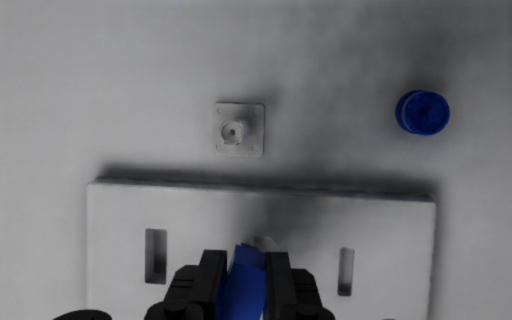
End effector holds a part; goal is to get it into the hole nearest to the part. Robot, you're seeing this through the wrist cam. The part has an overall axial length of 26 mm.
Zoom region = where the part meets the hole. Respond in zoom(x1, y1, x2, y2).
zoom(190, 210, 290, 310)
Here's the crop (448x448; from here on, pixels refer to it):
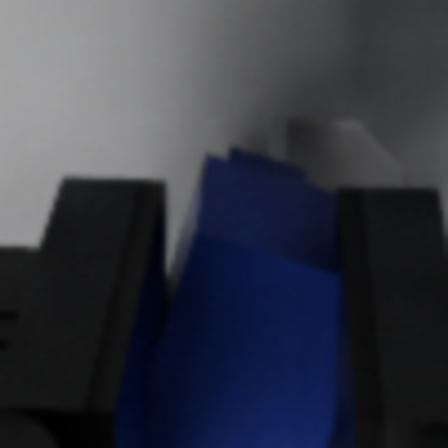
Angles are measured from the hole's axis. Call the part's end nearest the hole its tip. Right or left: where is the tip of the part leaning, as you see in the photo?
left
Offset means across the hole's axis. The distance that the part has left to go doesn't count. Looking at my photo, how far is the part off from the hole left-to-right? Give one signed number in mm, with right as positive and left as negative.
-5.4 mm
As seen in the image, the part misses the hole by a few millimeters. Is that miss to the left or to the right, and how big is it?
To the left, 5.4 mm
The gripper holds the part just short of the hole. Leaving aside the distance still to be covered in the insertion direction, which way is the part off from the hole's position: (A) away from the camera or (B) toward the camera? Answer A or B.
A
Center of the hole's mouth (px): (333, 240)
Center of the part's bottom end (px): (248, 263)
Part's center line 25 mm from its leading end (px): (238, 402)
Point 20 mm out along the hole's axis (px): (306, 339)
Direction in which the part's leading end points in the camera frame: [0.01, -0.14, 0.99]
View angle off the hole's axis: 19 degrees
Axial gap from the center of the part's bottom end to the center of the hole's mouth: 2.2 mm
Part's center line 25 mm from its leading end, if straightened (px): (199, 395)
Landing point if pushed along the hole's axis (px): (252, 253)
